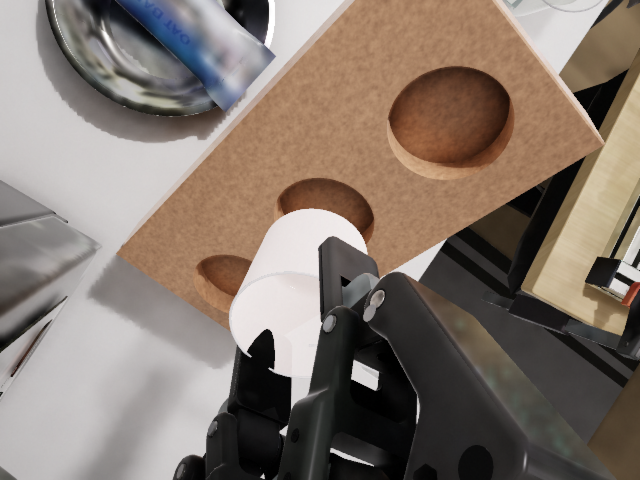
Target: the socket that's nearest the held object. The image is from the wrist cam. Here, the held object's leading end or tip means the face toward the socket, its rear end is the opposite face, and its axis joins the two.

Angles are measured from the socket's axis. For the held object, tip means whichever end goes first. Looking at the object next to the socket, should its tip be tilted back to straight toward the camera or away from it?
Its tip should be tilted back toward the camera.

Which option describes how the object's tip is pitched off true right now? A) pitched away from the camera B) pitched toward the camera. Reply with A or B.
A
